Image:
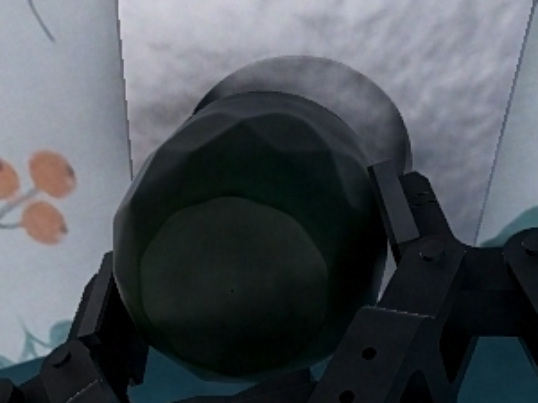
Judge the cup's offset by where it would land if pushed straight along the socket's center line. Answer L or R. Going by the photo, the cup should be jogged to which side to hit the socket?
R
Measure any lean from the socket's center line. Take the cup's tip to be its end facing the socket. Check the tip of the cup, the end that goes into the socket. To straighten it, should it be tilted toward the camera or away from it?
Toward the camera
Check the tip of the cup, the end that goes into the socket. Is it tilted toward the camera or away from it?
Away from it
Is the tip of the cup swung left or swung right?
It's swung right.
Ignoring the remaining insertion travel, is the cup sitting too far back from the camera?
Yes.
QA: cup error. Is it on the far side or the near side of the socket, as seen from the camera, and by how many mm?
Far side, 8.7 mm
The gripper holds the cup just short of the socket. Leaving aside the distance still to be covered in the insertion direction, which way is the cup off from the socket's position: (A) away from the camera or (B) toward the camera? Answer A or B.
A
